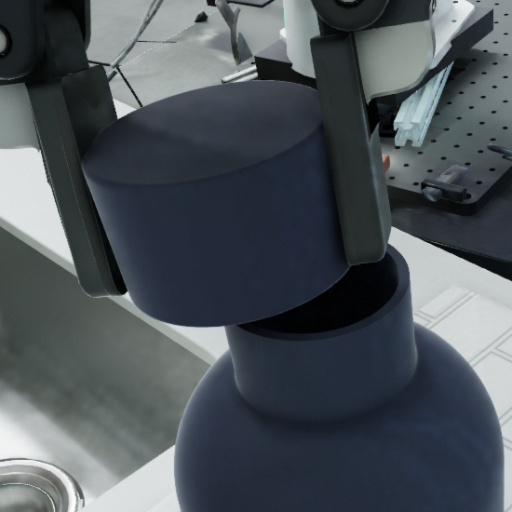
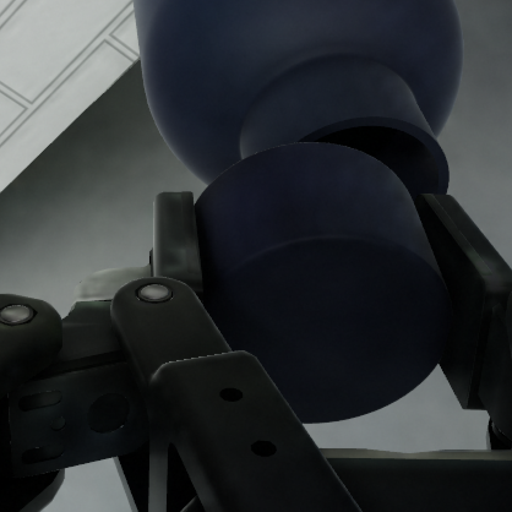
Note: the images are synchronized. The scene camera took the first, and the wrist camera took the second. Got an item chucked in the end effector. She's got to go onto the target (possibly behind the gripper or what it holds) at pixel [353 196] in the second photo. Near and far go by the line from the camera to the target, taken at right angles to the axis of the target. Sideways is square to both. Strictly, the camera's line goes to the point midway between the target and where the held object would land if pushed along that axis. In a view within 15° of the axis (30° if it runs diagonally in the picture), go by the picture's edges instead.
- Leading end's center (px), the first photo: [245, 263]
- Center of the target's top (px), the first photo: [313, 280]
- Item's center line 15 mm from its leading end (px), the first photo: [224, 188]
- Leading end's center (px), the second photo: [299, 236]
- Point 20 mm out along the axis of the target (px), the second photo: [382, 271]
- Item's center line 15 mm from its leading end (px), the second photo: [310, 291]
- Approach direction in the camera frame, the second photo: [-0.08, -0.61, 0.79]
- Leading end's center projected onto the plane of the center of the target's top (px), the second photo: [291, 211]
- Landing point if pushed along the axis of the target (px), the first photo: [251, 293]
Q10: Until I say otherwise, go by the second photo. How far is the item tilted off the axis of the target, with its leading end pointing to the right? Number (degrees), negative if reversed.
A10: 2.9
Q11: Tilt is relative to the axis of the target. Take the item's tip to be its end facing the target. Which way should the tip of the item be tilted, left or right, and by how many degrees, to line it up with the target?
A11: Left, 2.9 degrees
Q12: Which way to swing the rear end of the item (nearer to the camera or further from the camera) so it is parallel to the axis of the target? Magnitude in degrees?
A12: 5.4 deg further
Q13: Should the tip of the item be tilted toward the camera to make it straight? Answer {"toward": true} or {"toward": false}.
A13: {"toward": true}
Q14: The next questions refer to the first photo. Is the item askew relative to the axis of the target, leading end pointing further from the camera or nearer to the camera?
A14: Nearer
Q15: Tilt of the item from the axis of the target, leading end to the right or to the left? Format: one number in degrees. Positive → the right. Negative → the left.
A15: 3.8
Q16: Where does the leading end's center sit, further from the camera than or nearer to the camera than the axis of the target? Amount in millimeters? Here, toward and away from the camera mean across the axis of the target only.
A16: 1 mm nearer
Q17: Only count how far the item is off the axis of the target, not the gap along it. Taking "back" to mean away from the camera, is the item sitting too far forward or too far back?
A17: too far forward
